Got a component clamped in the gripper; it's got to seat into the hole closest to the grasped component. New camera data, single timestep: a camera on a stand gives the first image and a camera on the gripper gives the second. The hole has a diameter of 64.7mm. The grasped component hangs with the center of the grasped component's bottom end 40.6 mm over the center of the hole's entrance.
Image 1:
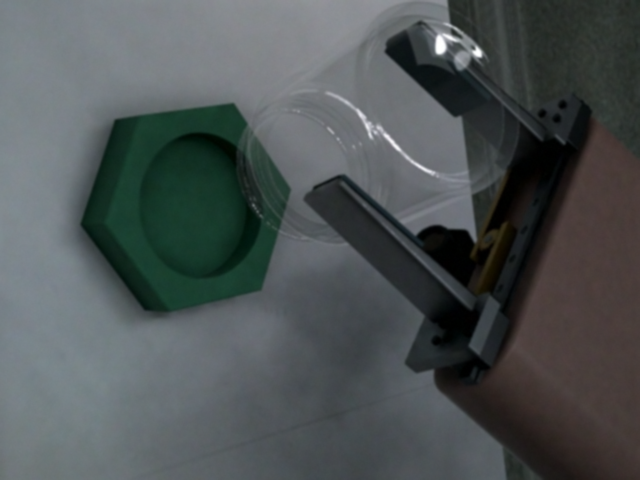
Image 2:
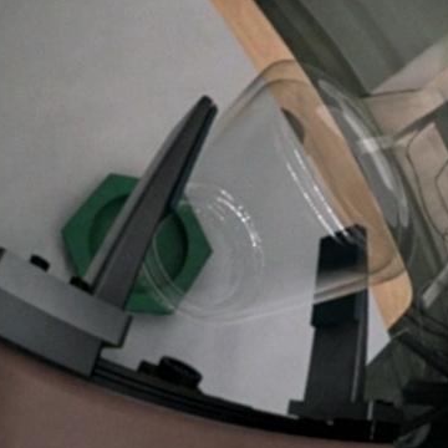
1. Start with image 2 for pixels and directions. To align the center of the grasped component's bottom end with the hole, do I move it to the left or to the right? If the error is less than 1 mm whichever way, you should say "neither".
left
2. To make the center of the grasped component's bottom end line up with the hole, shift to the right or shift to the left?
left
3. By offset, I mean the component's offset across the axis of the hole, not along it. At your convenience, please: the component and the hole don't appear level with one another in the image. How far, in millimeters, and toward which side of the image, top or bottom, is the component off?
Toward the bottom, 16.7 mm
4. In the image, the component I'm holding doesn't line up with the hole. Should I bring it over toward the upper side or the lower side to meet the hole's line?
upper
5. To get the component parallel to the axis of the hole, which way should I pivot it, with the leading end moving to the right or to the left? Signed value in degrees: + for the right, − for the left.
12
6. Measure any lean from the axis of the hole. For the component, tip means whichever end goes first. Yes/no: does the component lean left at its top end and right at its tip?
no
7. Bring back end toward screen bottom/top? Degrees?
Toward screen bottom, 8°
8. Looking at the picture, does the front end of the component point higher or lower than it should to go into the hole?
lower
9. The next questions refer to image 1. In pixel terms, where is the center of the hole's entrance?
(202, 205)
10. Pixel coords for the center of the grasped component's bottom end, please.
(297, 174)
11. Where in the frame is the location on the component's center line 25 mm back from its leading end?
(329, 156)
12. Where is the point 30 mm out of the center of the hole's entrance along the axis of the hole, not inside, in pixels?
(241, 203)
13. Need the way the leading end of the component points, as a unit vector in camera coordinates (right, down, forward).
[-0.54, 0.25, 0.80]
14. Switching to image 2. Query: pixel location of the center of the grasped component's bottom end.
(187, 258)
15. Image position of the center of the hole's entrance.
(139, 241)
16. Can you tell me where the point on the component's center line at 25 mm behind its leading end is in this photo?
(215, 241)
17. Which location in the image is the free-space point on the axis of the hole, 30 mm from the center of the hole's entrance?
(148, 228)
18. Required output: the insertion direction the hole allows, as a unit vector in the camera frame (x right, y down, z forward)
[-0.41, 0.25, 0.88]
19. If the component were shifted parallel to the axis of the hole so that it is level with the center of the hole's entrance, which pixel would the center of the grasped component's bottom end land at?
(167, 270)
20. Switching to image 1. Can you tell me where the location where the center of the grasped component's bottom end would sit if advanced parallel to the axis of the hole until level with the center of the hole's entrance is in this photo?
(243, 178)
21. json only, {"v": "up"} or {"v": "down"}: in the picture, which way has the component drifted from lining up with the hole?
{"v": "up"}
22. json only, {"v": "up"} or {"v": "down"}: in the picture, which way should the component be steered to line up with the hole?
{"v": "down"}
